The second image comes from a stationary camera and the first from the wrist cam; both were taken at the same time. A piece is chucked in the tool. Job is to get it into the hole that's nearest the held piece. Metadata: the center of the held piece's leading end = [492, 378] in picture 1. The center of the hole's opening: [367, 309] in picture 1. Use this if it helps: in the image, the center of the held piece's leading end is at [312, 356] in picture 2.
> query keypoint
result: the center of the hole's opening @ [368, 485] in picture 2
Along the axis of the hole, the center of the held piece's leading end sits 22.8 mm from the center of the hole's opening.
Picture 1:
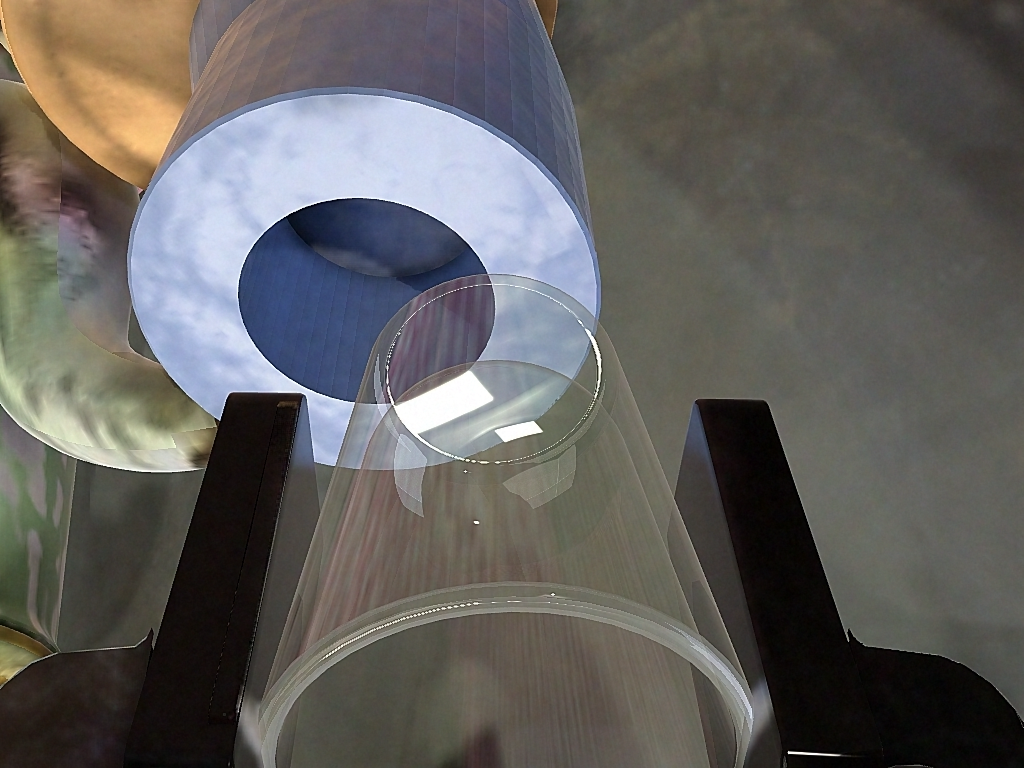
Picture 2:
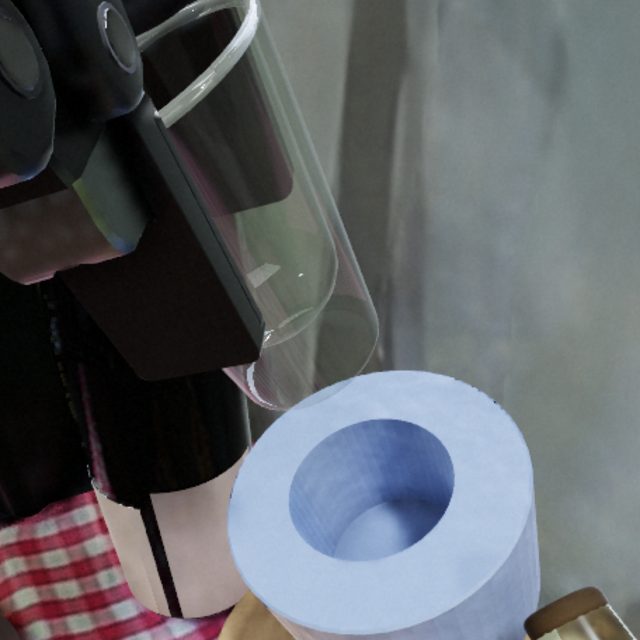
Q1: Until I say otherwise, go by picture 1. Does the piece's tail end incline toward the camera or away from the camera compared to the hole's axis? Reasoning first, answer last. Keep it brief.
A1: Leading end at [492, 378]
50 mm back along its center line: [505, 713]
If it were straight, that would be at [497, 763]
The difference has a component of 45.5 px toward the camera
At about 6.51 px/mm, that's 45.5 / 6.51 = 7.0 mm
Its tail end leans asin(7.0 / 50) = 8° that way, so its leading end points away from the camera
=> toward
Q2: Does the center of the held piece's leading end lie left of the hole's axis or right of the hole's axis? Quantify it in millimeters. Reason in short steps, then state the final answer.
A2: Leading end at [492, 378], hole at [367, 309]
Gap along the axis ≈ 22.8 mm
Pushed straight in, it lands at [491, 271]
Its miss has a component of 120.9 px right
Scale that way ≈ 7.17 px/mm
Offset = 120.9 / 7.17 = 16.9 mm
=> right, 16.9 mm
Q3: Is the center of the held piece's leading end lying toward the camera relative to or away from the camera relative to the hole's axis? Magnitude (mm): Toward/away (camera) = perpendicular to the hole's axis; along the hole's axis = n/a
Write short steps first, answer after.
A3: Picture 1: leading end at [492, 378], hole at [367, 309]
Picture 2: leading end at [312, 356], hole at [368, 485]
Let g be the gap along the axis, d the offset away from picture 1's camera, and s the offset to the right in picture 1
s ≈ 16.9 mm
In picture 1 it looks 6.1 mm out along the axis: 0.6 g + 0.79 d - 0.08 s = 6.1
In picture 2 it looks 28.6 mm out along the axis: 0.6 g - 0.35 d + 0.72 s = 28.6
Solving: g = 22.8 mm, d = -7.9 mm
=> toward, 7.9 mm
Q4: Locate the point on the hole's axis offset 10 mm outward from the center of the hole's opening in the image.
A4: [361, 353]
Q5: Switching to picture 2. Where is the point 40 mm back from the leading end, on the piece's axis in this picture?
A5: [199, 182]
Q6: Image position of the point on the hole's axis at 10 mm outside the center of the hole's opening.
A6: [356, 458]
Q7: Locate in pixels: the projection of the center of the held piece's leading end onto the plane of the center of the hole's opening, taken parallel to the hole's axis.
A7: [343, 425]
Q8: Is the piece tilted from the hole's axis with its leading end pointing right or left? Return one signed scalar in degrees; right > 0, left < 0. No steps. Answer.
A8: 7
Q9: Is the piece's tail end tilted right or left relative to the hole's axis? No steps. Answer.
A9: left
